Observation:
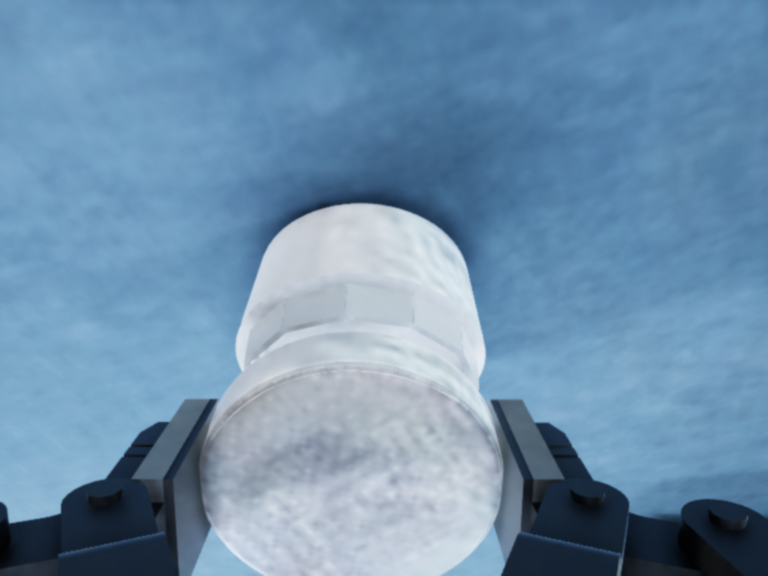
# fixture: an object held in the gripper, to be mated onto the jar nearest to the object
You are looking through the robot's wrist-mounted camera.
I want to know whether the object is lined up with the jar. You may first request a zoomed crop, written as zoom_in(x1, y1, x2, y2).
zoom_in(180, 156, 600, 576)
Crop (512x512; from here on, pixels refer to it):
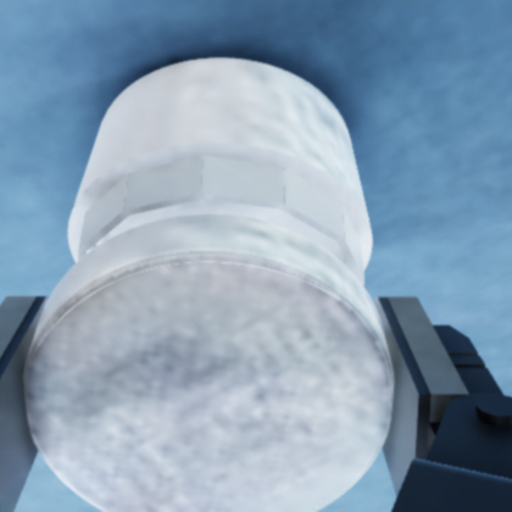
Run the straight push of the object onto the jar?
No. Swing the object's tail end 20° away from the camera, pivoting on its leading end. Then push it straight on.
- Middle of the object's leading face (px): (211, 360)
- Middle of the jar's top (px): (218, 287)
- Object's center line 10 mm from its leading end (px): (209, 403)
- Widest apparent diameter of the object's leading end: 349 px
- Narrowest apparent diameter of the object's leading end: 275 px
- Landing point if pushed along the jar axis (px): (215, 287)
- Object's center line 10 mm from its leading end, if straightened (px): (208, 417)
